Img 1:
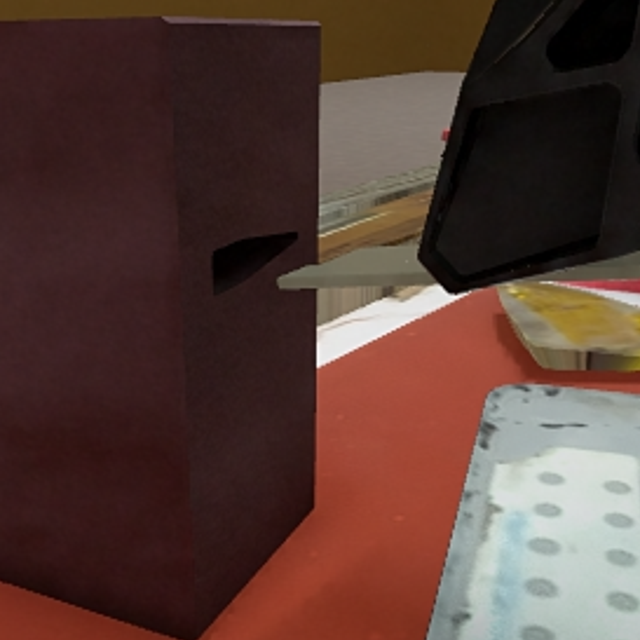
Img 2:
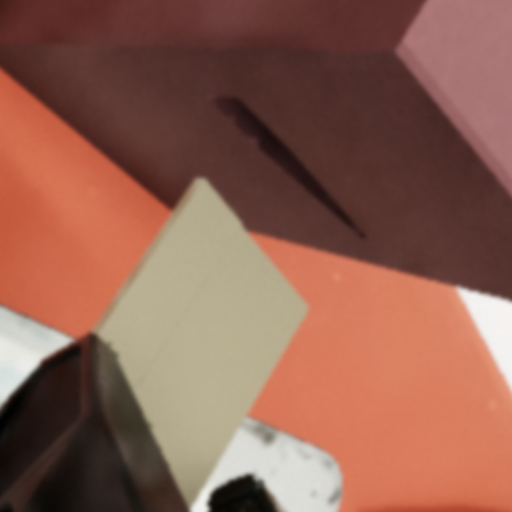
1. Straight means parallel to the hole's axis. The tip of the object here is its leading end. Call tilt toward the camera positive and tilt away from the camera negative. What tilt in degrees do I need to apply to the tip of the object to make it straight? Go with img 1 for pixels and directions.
+10°
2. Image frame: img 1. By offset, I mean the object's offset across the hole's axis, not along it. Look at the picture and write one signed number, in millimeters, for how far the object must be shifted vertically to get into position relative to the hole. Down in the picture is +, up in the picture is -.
-1 mm
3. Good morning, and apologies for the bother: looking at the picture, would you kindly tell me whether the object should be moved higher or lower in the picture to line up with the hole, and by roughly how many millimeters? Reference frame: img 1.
Higher, by 1 mm
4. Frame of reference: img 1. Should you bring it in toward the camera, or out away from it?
In toward the camera
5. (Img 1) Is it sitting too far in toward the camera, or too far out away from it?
Too far out away from it
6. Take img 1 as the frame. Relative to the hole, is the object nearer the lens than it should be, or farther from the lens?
Farther
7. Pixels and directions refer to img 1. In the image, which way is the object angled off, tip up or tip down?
Tip down
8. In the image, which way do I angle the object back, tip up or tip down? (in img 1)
Tip up
